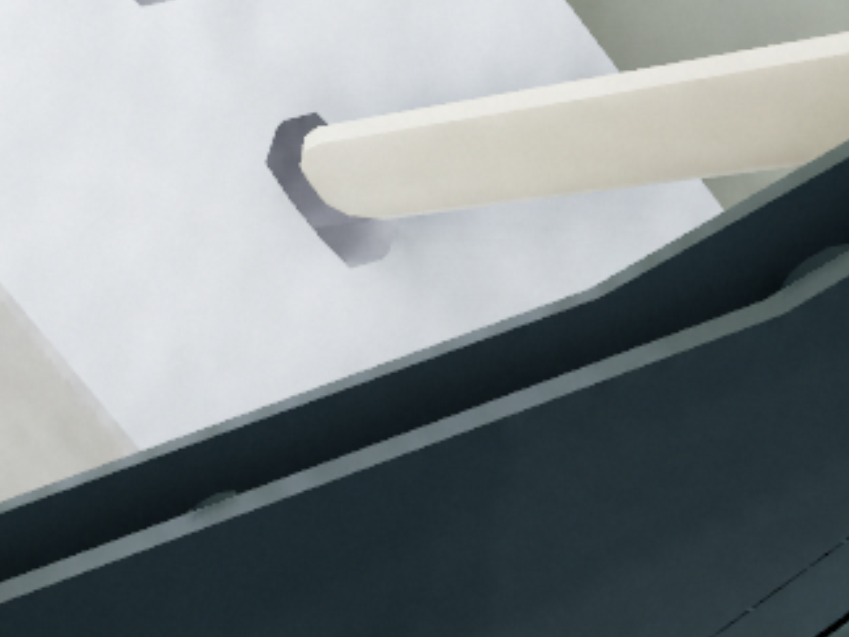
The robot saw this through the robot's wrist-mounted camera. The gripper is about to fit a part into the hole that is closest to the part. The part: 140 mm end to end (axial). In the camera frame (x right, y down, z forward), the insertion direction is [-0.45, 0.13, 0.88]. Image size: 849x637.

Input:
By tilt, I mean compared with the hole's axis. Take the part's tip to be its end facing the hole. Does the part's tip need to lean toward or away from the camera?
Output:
It needs to lean away from the camera.

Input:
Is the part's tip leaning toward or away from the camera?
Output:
It's leaning toward the camera.

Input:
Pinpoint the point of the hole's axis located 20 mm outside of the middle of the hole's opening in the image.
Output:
(540, 160)

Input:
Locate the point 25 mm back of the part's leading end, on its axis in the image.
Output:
(671, 122)

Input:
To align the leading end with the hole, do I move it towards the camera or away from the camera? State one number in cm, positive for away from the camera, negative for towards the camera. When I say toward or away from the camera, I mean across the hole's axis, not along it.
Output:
0.2

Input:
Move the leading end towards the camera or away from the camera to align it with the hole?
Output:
away

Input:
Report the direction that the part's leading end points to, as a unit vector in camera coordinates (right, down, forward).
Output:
[-0.61, 0.15, 0.77]

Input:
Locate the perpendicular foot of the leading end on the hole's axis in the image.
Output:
(349, 187)

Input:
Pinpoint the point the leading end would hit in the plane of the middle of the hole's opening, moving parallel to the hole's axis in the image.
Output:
(299, 181)

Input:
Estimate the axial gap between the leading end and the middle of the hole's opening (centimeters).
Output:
0.2 cm

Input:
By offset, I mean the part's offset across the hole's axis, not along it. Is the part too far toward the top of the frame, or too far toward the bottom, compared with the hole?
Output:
Too far toward the top

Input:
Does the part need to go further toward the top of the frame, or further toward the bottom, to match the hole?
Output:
Further toward the bottom

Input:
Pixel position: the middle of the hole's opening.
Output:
(333, 189)

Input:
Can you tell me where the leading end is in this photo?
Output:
(314, 179)
